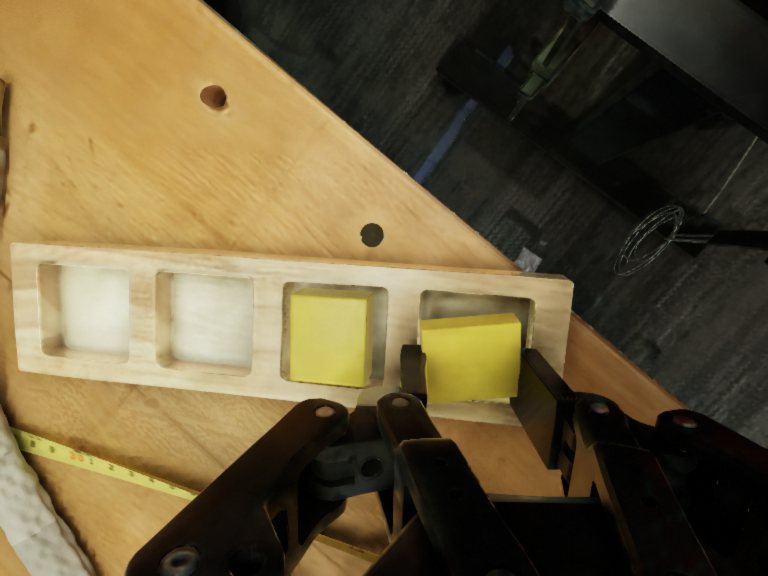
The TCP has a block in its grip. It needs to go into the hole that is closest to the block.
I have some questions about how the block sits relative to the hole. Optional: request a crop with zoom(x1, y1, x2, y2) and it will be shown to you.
zoom(350, 240, 560, 450)
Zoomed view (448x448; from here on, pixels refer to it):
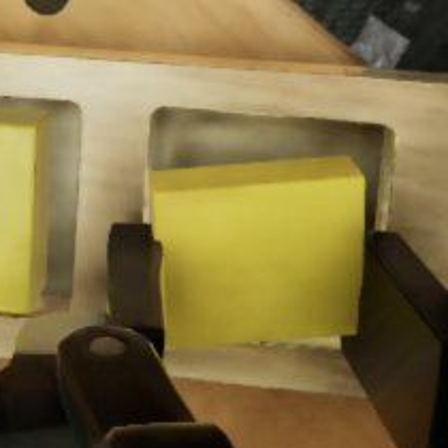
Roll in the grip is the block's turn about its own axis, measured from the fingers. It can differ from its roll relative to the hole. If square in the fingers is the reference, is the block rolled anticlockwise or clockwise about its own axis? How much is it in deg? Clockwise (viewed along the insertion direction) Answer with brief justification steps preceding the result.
Across its leading end, its midline runs from (149, 246) to (349, 230)
Square in the fingers, that would run from (149, 235) to (348, 241)
So it's rolled about 7° anticlockwise
Answer: anticlockwise, 7 degrees
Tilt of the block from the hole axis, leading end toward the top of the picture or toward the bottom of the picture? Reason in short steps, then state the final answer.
Leading end at (249, 238)
10 mm back along its center line: (259, 264)
If it were straight, that would be at (250, 256)
The difference has a component of 8.6 px toward the bottom of the picture
At about 6.4 px/mm, that's 8.6 / 6.4 = 1.3 mm
Its tail end leans asin(1.3 / 10) = 7° that way, so its leading end points toward the top of the picture
Answer: up
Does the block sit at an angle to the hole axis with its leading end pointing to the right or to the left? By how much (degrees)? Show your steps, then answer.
Leading end at (249, 238)
10 mm back along its center line: (259, 264)
If it were straight, that would be at (250, 256)
The difference has a component of 9.8 px to the right
At about 6.7 px/mm, that's 9.8 / 6.7 = 1.5 mm
Its tail end leans asin(1.5 / 10) = 9° that way, so its leading end points to the left
Answer: left, 9 degrees
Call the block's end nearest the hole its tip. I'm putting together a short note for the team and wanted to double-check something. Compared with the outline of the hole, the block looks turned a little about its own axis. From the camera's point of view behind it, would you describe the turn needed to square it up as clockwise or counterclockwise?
Clockwise
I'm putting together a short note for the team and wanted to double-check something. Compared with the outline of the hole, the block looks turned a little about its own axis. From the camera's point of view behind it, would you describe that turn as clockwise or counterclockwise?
Counterclockwise
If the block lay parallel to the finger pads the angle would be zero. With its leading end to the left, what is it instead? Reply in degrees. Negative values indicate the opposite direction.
0
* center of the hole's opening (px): (261, 230)
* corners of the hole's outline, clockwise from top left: (150, 105), (397, 124), (373, 355), (134, 329)
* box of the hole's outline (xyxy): [134, 105, 397, 355]
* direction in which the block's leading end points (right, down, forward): [0.00, -0.27, 0.96]
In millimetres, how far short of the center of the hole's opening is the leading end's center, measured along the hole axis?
Hard to tell from nearly end-on: roughly 0 to 19 mm. A side view would help.
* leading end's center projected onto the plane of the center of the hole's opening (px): (248, 232)
